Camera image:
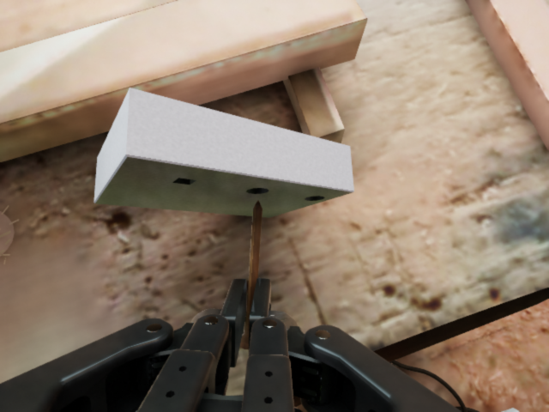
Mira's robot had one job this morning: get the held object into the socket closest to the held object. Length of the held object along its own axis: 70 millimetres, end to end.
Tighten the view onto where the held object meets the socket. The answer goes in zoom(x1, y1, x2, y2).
zoom(220, 170, 320, 270)
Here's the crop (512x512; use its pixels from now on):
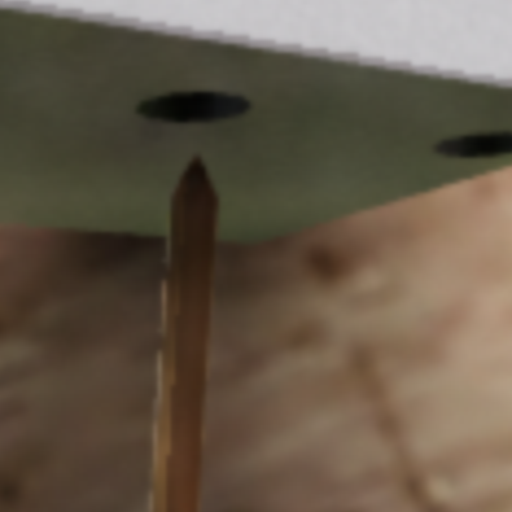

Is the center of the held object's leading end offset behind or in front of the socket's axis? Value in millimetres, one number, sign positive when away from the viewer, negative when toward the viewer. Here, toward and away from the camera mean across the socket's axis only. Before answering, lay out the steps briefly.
Leading end at (197, 151), socket at (193, 107)
Gap along the axis ≈ 2.7 mm
Pushed straight in, it lands at (196, 123)
Its miss has a component of 15.9 px away from the viewer
Scale that way ≈ 2.74 px/mm
Offset = 15.9 / 2.74 = 5.8 mm
So: 5.8

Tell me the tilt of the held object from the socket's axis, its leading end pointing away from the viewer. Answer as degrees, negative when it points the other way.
-16

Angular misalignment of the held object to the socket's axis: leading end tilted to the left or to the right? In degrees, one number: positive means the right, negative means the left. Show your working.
Leading end at (197, 151)
30 mm back along its center line: (177, 471)
If it were straight, that would be at (207, 480)
The difference has a component of 30.3 px to the left
At about 10.99 px/mm, that's 30.3 / 10.99 = 2.8 mm
Its tail end leans asin(2.8 / 30) = 5° that way, so its leading end points to the right
So: 5
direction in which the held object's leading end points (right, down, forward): [0.07, -1.00, -0.06]
